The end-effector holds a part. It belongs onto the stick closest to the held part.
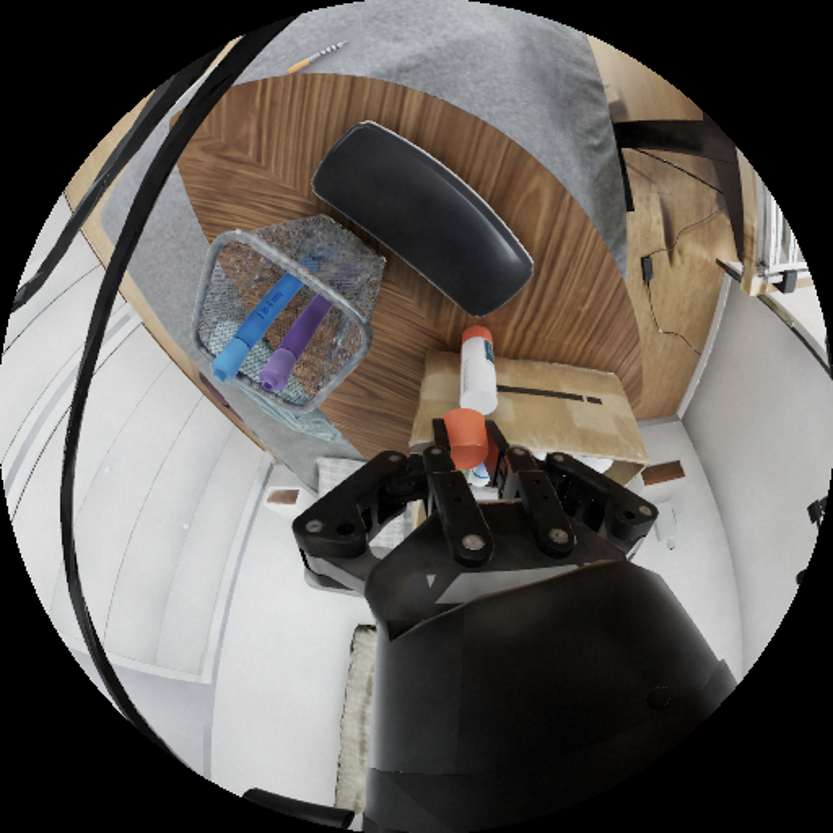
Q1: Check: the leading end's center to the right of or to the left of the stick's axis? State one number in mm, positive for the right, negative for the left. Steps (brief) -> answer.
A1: Leading end at [462, 423], stick at [478, 403]
Gap along the axis ≈ 27.6 mm
Pushed straight on, it lands at [463, 390]
Its miss has a component of 15.3 px to the left
Scale that way ≈ 1.47 px/mm
Offset = 15.3 / 1.47 = 10.4 mm
=> -10.4
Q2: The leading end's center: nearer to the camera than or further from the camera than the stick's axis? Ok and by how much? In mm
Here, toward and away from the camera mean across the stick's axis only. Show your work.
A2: Leading end at [462, 423], stick at [478, 403]
Gap along the axis ≈ 27.6 mm
Pushed straight on, it lands at [463, 390]
Its miss has a component of 12.6 px nearer to the camera
Scale that way ≈ 1.02 px/mm
Offset = 12.6 / 1.02 = 12.4 mm
=> Nearer, 12.4 mm
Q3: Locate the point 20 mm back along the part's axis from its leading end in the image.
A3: [464, 451]
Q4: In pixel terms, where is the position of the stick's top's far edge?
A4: [478, 416]
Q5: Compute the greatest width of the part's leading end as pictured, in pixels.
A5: 46 px
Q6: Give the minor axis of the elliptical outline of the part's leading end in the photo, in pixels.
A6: 29 px
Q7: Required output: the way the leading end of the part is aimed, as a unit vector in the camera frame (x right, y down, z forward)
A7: [0.03, -0.76, 0.65]
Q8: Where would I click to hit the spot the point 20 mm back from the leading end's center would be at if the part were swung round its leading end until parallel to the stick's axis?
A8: [460, 451]
